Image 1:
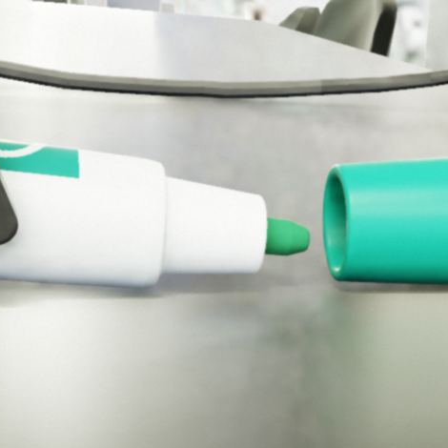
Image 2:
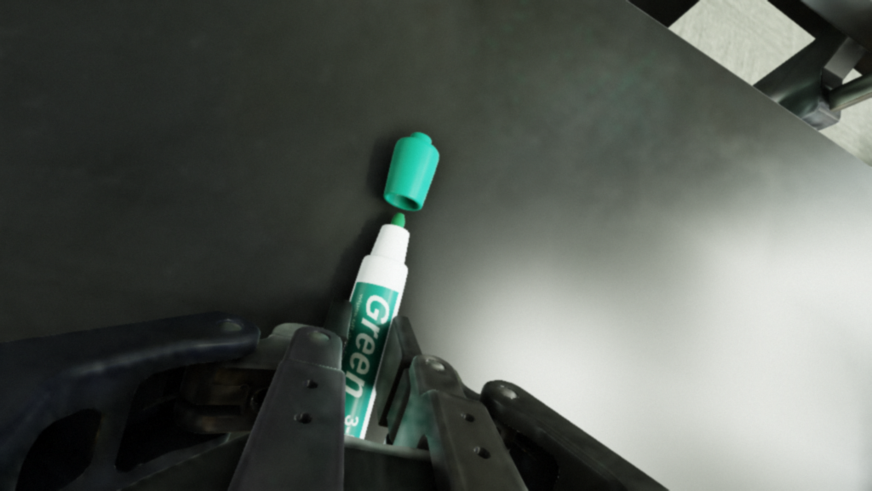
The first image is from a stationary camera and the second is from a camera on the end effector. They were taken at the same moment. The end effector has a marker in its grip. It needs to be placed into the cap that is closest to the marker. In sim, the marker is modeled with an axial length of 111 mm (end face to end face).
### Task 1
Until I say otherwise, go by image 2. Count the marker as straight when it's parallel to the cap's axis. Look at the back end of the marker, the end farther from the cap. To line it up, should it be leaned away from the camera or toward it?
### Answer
Away
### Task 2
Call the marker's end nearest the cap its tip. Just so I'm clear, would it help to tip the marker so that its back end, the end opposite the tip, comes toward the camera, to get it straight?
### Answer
No
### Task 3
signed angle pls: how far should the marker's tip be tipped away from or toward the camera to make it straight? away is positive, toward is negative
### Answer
-5°
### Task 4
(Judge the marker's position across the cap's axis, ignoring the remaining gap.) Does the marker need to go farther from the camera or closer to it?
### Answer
Closer to the camera, by 2 mm.
